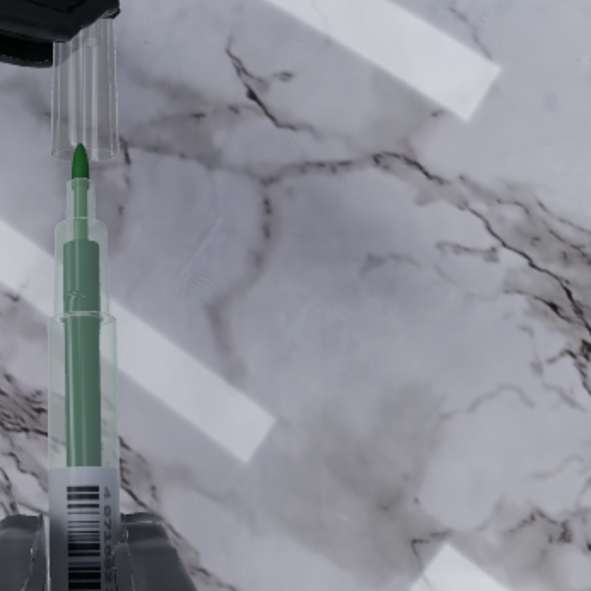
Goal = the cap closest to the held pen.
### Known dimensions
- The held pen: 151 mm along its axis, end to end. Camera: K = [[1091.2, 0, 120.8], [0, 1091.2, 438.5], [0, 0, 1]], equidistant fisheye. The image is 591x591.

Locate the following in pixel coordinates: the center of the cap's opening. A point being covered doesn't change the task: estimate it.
(84, 154)

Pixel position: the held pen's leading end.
(80, 142)

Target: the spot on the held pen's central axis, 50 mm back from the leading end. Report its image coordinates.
(84, 482)

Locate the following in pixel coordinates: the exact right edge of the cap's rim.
(112, 154)

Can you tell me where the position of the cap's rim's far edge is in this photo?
(84, 161)

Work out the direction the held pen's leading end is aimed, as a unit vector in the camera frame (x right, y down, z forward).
[-0.02, -0.99, 0.14]

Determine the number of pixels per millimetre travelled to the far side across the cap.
1.6

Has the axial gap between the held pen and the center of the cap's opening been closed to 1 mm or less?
yes

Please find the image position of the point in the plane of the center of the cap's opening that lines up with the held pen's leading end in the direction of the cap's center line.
(80, 141)

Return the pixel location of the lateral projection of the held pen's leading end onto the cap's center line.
(84, 156)

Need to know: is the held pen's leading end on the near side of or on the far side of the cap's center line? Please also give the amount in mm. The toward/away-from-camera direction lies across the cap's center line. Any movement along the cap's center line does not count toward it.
near side, 8 mm

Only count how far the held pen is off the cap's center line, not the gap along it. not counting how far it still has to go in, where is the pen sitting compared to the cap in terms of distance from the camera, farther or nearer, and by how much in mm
nearer, 8 mm

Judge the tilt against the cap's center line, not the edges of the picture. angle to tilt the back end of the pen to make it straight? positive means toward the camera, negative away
-8°

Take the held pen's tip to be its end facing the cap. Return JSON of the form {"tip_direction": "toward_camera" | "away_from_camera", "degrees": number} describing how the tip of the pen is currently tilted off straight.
{"tip_direction": "away_from_camera", "degrees": 8}
